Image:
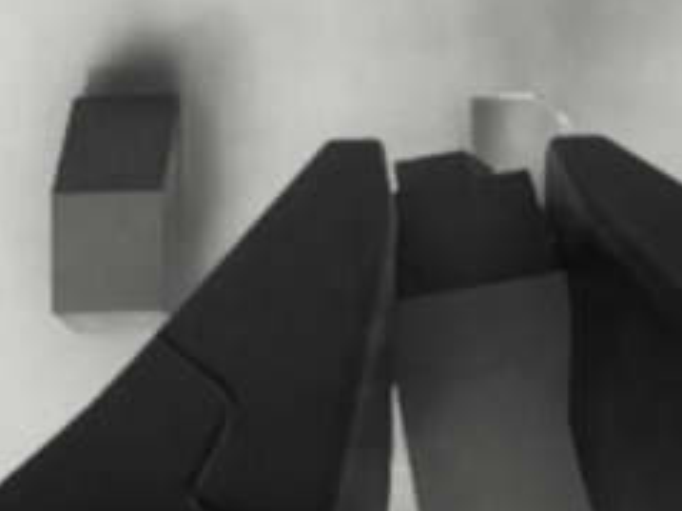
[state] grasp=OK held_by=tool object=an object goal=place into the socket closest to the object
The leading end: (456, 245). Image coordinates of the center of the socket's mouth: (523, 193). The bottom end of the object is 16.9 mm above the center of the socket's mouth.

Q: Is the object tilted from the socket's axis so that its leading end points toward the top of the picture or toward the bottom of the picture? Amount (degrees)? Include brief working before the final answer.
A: Leading end at (456, 245)
20 mm back along its center line: (485, 380)
If it were straight, that would be at (485, 314)
The difference has a component of 68.8 px toward the bottom of the picture
At about 14.54 px/mm, that's 68.8 / 14.54 = 4.7 mm
Its tail end leans asin(4.7 / 20) = 14° that way, so its leading end points toward the top of the picture
So: up, 14°
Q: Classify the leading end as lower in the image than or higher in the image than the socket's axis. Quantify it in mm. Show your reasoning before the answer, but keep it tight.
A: Leading end at (456, 245), socket at (523, 193)
Gap along the axis ≈ 16.9 mm
Pushed straight in, it lands at (438, 202)
Its miss has a component of 8.5 px toward the bottom of the picture
Scale that way ≈ 10.7 px/mm
Offset = 8.5 / 10.7 = 0.8 mm
So: lower, 0.8 mm
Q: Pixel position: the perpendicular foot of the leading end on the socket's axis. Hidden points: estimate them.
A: (552, 235)
